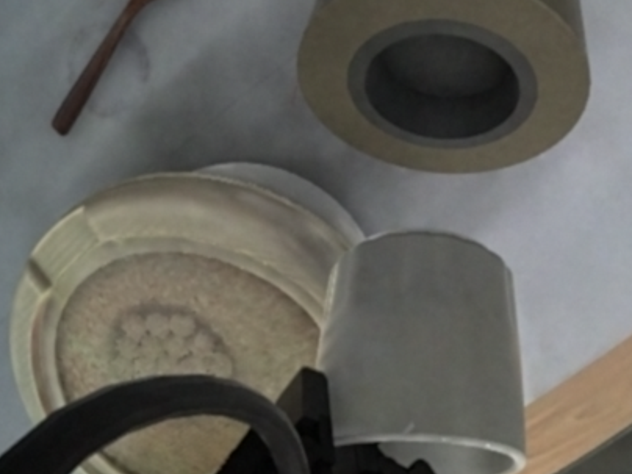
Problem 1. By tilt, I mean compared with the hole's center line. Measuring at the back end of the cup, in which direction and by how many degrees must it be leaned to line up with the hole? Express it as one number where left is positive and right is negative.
+3°

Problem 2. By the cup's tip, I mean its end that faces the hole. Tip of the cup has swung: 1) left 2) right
1

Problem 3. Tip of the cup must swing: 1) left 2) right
2

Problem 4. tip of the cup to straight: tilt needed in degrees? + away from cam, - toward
-9°

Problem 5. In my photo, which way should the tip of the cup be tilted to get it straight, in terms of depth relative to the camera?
Toward the camera

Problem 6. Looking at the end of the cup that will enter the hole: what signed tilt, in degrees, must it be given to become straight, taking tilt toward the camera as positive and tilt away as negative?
9°
